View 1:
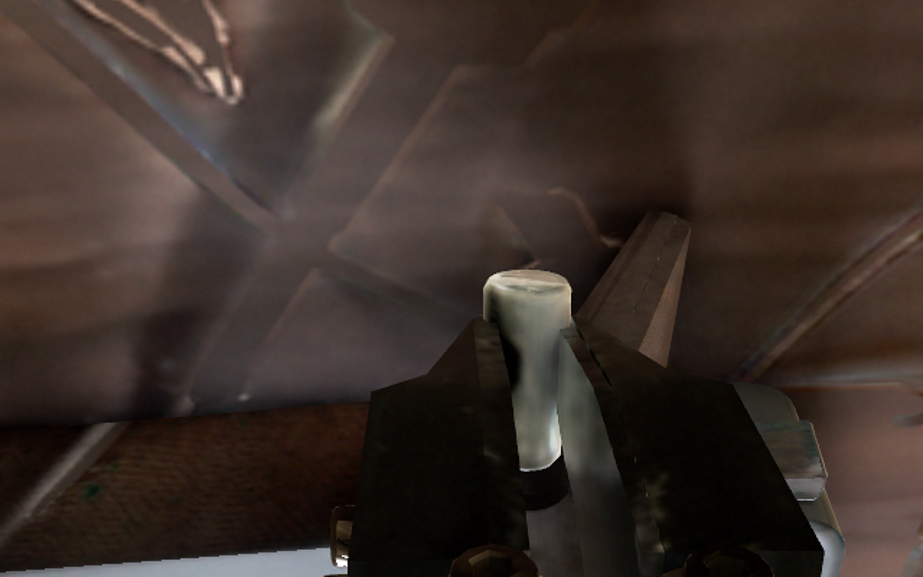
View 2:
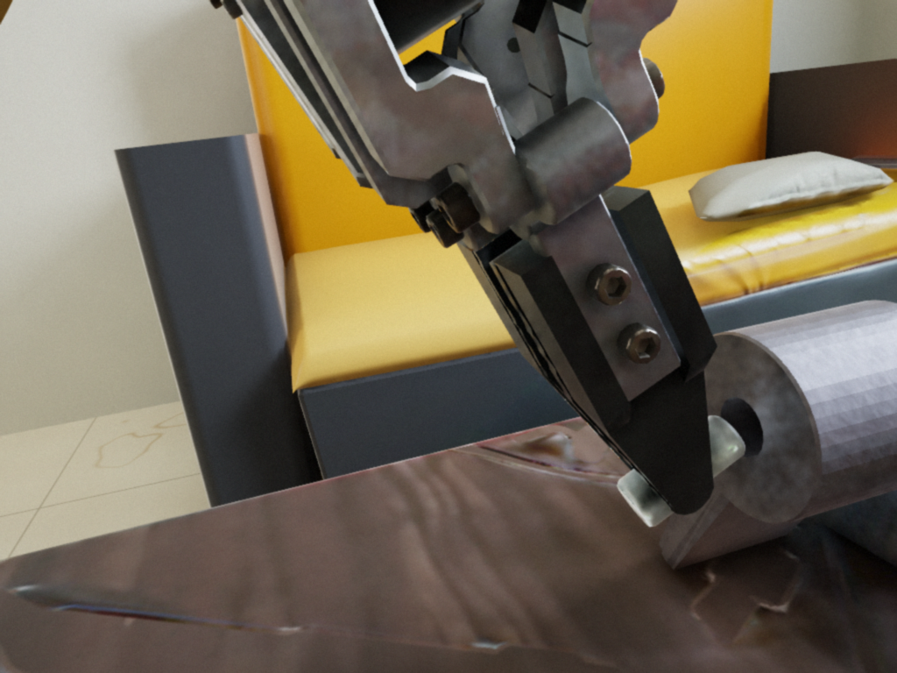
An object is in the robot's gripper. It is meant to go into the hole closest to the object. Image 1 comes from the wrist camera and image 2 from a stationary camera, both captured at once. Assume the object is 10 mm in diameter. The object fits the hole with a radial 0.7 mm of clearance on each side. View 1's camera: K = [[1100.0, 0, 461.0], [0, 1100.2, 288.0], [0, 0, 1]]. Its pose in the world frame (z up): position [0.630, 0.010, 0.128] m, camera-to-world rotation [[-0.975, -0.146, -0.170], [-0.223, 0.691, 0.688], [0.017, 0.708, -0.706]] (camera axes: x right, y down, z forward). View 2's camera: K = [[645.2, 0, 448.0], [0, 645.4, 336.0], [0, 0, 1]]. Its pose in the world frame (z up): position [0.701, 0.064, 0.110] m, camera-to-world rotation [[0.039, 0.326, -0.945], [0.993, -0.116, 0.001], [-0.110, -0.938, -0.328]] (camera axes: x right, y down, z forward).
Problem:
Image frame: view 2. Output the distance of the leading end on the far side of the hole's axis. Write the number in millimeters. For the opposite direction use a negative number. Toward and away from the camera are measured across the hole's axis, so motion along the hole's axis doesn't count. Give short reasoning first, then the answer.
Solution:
View 2: leading end at [729, 432], hole at [741, 427]
View 1: leading end at [523, 457], hole at [528, 471]
Let g be the gap along the axis, d the offset away from view 2's camera, and s the offset downward in view 2
s ≈ 0.4 mm
In view 2 it looks 2.1 mm out along the axis: 0.82 g + 0.57 d = 2.1
In view 1 it looks -0.6 mm across the axis (right is positive): 0.77 d - 0.64 s = -0.6
Solving: g = 2.9 mm, d = -0.4 mm
Answer: -0.4
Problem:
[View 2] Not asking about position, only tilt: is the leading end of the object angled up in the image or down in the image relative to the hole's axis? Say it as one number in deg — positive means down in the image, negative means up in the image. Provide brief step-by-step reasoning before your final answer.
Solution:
Leading end at [729, 432]
20 mm back along its center line: [643, 498]
If it were straight, that would be at [632, 457]
The difference has a component of 42.6 px down in the image
At about 5.81 px/mm, that's 42.6 / 5.81 = 7.3 mm
Its tail end leans asin(7.3 / 20) = 21° that way, so its leading end points up in the image
Answer: -21
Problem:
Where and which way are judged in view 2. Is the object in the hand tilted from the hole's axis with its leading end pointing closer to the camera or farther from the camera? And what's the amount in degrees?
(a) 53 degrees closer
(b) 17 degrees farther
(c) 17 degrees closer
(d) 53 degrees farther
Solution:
c
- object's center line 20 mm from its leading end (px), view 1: [527, 300]
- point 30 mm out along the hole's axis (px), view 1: [536, 300]
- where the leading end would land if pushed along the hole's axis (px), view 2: [743, 429]
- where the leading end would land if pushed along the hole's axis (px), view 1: [523, 471]
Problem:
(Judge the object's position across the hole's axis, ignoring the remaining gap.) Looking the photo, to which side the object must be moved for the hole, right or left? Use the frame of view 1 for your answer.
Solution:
Right
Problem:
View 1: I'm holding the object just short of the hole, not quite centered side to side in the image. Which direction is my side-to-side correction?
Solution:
Rightward.
